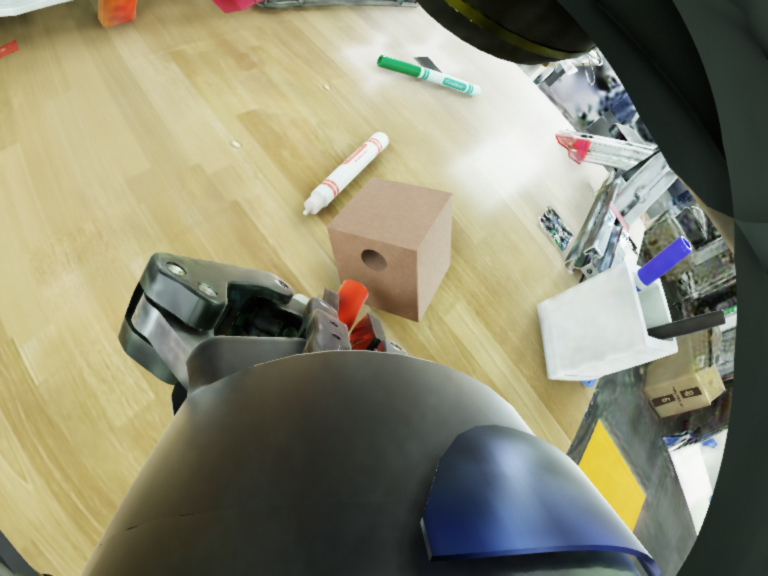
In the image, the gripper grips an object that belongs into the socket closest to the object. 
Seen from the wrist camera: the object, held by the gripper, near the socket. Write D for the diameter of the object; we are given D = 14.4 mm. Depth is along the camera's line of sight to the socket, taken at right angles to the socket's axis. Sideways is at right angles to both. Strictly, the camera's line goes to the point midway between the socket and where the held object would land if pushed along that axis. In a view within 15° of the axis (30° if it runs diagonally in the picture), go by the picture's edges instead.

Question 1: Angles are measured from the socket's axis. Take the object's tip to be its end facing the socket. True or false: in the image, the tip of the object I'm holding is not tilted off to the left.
False
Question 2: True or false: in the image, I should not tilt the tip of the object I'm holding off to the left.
True
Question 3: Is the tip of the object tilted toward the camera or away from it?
toward
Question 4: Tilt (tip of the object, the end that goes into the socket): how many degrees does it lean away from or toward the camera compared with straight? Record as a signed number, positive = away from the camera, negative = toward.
-6°
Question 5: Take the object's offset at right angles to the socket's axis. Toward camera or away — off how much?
8.7 mm away from the camera.
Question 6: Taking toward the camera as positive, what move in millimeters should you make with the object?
8.7 mm
